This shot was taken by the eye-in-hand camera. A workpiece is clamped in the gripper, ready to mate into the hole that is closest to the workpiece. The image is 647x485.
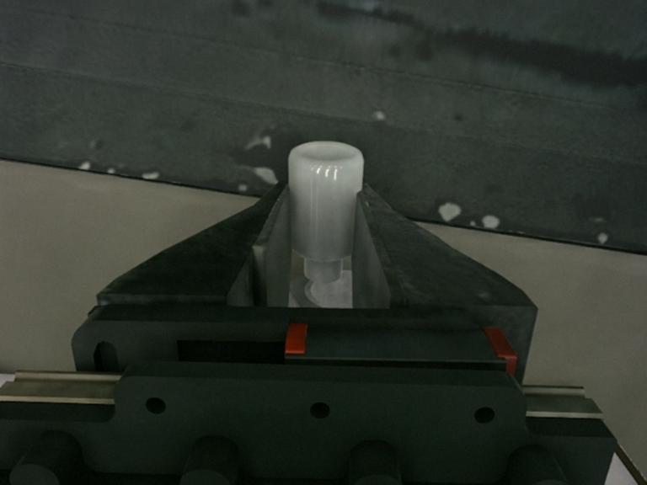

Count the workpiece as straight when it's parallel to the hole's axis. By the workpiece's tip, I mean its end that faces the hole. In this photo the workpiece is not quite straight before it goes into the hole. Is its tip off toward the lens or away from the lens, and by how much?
Away from the lens, 5.9°

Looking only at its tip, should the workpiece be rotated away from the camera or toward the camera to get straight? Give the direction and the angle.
Toward the camera, 5.9°

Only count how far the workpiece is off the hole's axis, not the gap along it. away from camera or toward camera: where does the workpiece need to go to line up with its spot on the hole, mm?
away from camera, 2.0 mm

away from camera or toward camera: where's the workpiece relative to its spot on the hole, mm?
toward camera, 2.0 mm

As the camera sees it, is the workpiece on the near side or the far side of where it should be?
the near side

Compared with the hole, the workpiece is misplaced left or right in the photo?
Left

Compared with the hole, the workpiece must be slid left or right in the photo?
Right

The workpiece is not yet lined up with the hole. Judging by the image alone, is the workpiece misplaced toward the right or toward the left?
Toward the left
